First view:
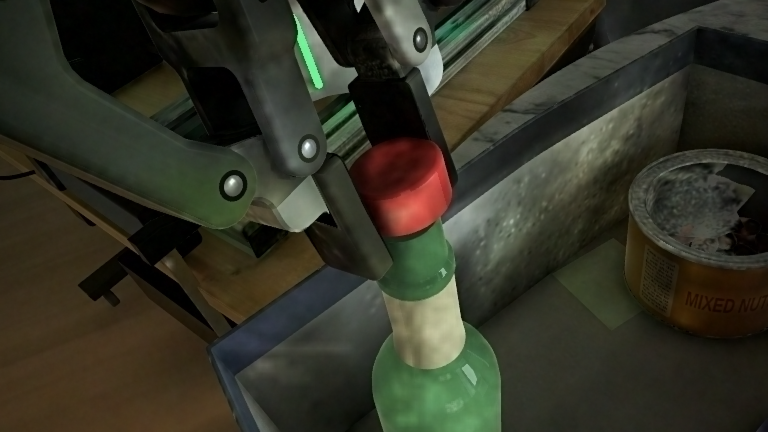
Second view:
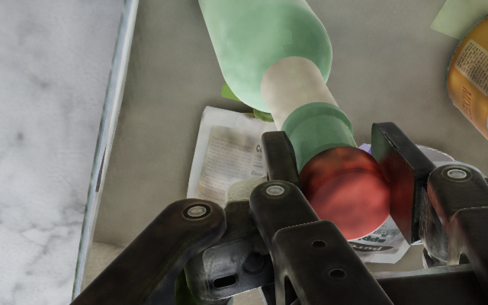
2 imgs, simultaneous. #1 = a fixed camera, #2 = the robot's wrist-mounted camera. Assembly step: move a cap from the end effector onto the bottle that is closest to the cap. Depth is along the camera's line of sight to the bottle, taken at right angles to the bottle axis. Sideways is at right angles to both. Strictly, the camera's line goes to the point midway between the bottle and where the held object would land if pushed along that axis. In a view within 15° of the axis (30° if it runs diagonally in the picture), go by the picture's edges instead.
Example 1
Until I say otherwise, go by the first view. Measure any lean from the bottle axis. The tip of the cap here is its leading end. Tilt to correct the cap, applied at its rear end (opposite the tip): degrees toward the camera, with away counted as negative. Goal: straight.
3°
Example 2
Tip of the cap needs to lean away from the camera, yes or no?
Yes
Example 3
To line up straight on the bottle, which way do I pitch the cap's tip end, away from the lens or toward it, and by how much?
Away from the lens, 3°
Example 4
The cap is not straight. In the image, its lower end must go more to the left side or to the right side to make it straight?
left
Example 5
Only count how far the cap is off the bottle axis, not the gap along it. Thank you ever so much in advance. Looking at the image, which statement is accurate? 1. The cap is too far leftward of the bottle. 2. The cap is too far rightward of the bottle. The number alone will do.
2
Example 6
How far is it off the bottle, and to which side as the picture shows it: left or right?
2.0 mm to the right
